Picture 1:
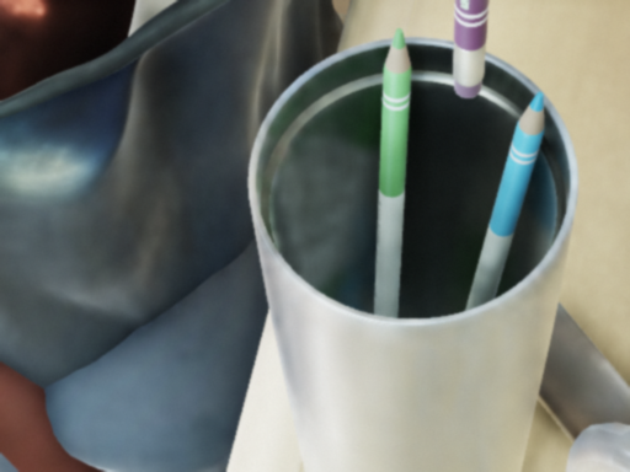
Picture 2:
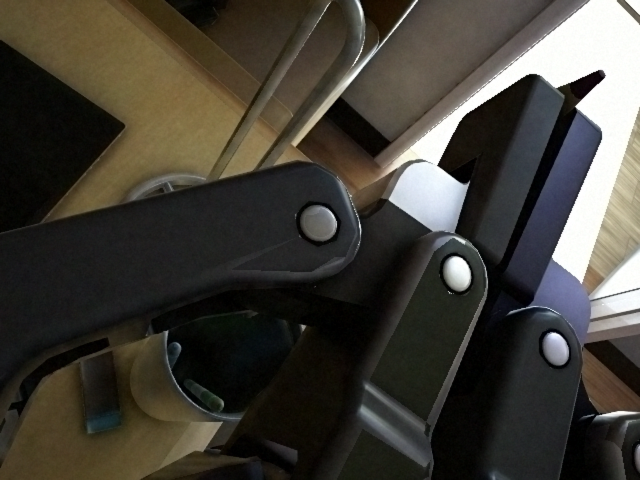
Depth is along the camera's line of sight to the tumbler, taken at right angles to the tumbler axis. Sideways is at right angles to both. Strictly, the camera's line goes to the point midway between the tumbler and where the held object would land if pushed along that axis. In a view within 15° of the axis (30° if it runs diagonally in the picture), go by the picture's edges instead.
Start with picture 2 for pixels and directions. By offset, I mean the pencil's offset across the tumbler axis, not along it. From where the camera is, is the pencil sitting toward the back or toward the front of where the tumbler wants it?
front
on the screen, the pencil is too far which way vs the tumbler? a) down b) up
b
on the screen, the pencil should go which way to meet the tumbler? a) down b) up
a
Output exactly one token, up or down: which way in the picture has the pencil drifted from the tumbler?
up
